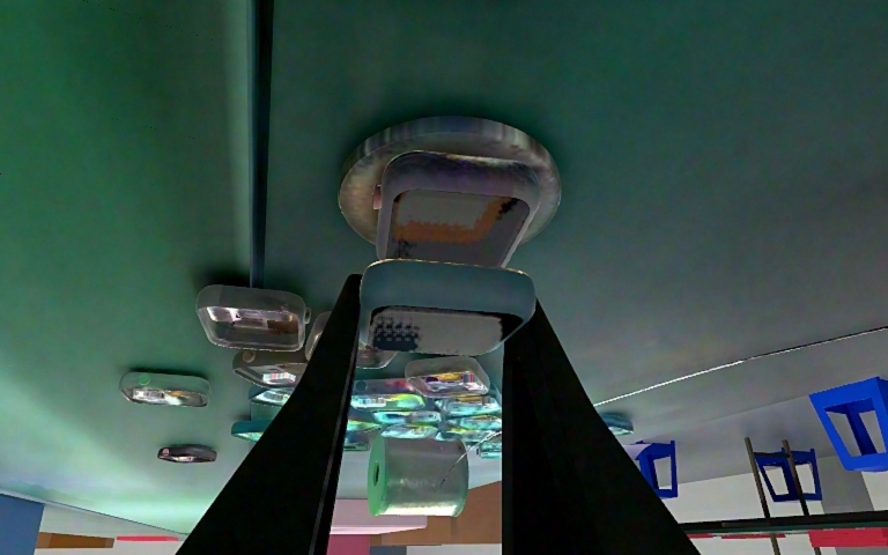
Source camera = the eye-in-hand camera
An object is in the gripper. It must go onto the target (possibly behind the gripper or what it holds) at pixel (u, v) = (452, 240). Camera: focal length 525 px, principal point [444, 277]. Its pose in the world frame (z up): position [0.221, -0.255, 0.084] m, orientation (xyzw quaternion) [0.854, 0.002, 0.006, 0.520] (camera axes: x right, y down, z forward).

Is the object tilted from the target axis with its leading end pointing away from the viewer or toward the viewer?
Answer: Toward
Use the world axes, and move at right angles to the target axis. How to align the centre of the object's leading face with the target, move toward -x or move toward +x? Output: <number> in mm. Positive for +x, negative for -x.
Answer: +3
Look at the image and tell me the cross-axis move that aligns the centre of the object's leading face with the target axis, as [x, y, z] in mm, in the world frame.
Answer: [3.3, 0.3, 0.0]
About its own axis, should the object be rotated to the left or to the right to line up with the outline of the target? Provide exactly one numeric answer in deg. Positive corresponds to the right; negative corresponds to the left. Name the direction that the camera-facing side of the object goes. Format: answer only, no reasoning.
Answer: -1
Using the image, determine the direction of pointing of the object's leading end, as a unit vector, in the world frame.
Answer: [0.03, 0.11, -0.99]
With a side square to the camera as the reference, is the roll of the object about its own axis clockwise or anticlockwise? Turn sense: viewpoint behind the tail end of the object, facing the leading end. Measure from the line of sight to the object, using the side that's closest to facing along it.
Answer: Clockwise
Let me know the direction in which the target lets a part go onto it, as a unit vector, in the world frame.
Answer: [0.00, 0.00, -1.00]
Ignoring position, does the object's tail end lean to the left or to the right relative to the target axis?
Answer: Left
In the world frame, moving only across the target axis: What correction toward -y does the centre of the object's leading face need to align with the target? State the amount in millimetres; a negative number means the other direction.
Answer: 0
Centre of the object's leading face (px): [439, 297]
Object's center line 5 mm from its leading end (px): [438, 317]
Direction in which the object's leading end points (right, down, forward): [0.02, -0.93, 0.36]
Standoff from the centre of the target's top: 15 mm
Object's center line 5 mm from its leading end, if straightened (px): [439, 316]
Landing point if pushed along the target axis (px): [439, 241]
